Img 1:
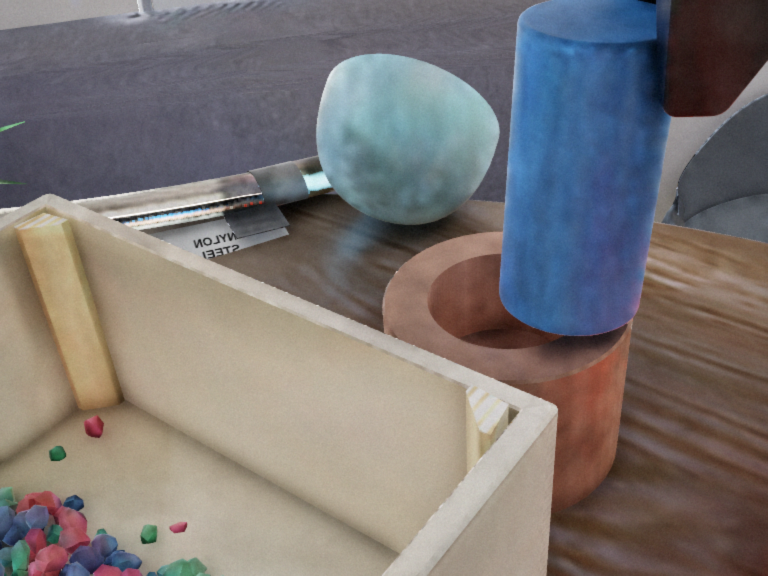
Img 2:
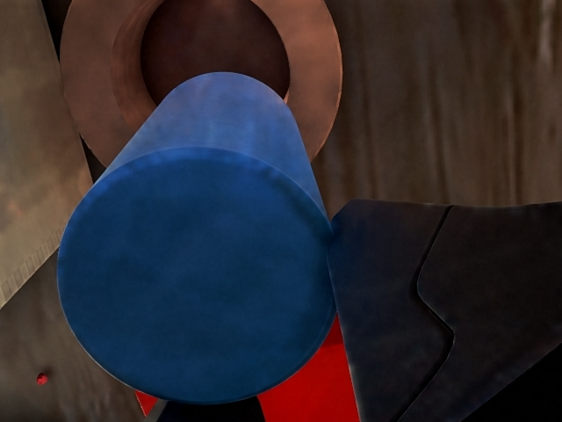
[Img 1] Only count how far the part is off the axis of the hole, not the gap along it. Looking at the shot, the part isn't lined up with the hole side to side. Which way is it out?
Right
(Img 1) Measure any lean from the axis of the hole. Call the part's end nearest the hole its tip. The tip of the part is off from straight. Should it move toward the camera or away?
away
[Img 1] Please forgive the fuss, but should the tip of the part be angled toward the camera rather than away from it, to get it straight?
No
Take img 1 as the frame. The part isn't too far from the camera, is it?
No, it isn't.
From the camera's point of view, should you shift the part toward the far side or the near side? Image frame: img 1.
The far side
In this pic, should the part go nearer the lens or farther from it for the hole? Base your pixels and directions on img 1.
Farther
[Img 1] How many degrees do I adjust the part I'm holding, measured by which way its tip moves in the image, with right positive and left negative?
2°
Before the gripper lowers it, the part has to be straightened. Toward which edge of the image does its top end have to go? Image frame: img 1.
Left
